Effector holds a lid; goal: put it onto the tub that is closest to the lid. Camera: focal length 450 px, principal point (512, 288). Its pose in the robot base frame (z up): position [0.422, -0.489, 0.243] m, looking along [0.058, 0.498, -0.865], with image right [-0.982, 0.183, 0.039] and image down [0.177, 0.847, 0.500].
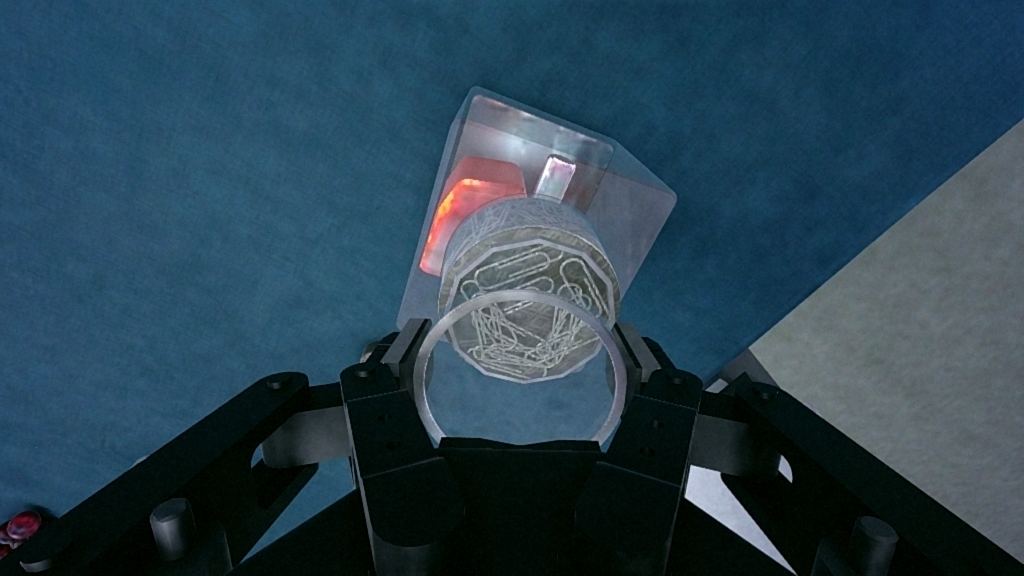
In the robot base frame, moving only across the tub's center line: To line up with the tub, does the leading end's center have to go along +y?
No
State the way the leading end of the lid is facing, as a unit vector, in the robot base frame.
[-0.02, 0.20, -0.98]
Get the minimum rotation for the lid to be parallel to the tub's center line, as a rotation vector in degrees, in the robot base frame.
[-12, -1, 0]
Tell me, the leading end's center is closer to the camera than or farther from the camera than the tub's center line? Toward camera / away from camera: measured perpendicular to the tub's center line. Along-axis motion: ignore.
Farther
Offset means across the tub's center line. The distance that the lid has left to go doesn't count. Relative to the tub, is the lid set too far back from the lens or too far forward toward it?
Too far back from the lens, 12 mm.
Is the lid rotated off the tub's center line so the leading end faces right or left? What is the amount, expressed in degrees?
2° right
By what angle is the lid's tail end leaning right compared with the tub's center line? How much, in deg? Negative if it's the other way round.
-2
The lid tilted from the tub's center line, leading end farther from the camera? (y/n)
Yes
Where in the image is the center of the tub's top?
(530, 318)
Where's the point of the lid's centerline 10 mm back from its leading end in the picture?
(519, 387)
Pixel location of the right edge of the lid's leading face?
(618, 362)
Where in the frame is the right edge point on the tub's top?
(616, 309)
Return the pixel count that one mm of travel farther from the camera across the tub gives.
2.6
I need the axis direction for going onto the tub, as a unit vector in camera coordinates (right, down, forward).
[-0.04, -0.50, 0.86]
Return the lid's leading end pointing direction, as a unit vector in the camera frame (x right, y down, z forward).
[0.02, -0.33, 0.95]
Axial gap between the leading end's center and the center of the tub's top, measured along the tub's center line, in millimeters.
10 mm
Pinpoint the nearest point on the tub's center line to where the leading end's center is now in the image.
(533, 337)
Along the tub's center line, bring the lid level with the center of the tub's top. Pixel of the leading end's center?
(518, 349)
